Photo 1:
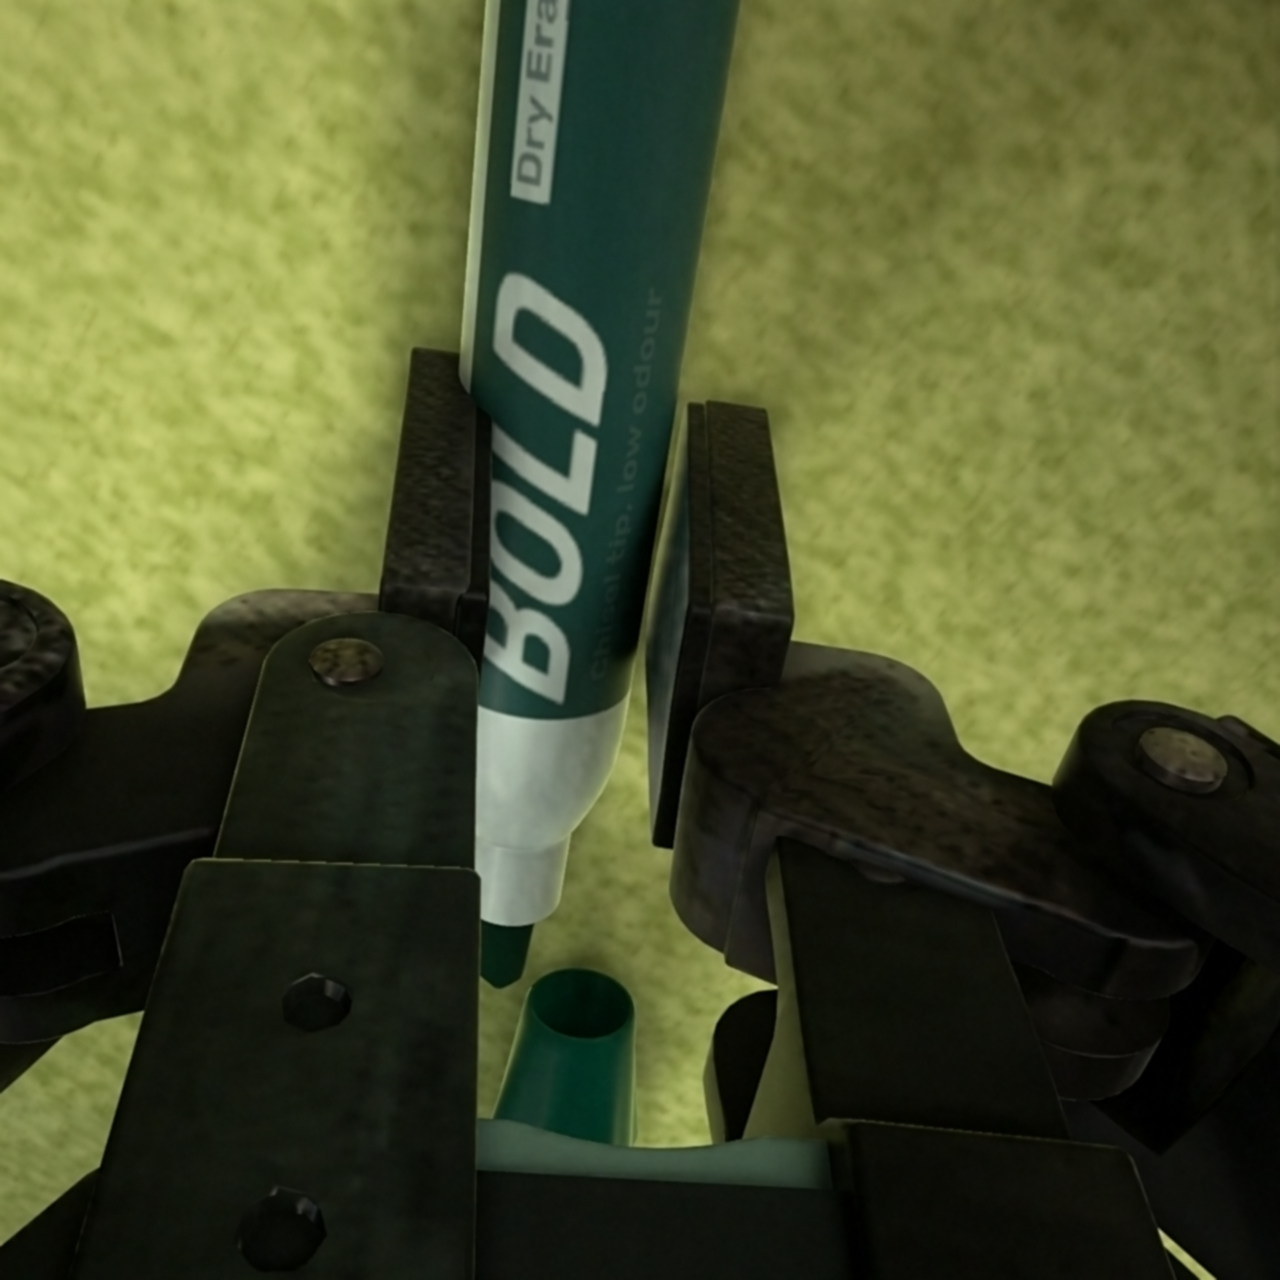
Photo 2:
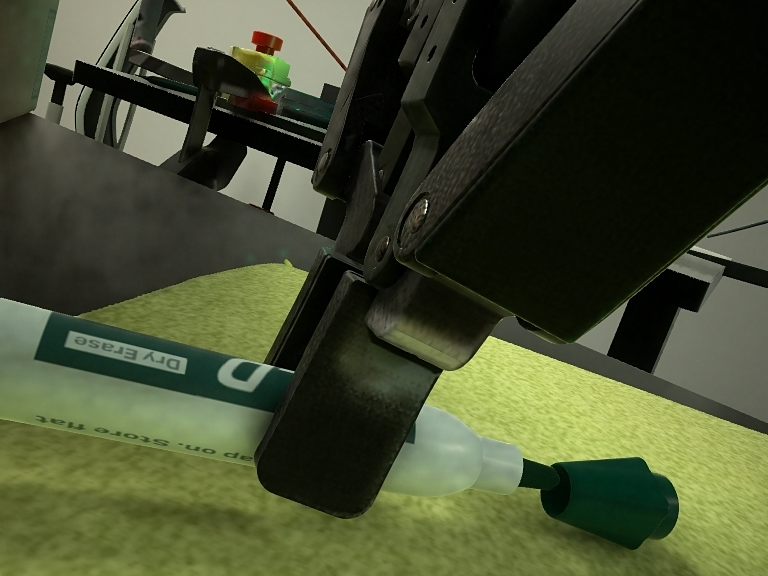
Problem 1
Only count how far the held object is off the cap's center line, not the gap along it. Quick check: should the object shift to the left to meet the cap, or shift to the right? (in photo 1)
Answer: It should shift to the right.
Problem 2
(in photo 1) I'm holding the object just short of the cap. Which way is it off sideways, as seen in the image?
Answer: Left.
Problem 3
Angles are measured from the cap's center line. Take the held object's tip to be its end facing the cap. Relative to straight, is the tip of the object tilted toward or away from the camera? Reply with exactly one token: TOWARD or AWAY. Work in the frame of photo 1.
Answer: AWAY
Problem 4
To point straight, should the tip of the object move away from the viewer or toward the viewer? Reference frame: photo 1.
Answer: toward
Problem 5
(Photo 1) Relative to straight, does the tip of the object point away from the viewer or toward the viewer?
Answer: away
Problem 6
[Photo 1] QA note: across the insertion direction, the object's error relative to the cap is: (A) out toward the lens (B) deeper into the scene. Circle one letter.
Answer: A
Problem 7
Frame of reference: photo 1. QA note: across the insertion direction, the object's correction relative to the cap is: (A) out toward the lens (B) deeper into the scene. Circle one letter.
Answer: B
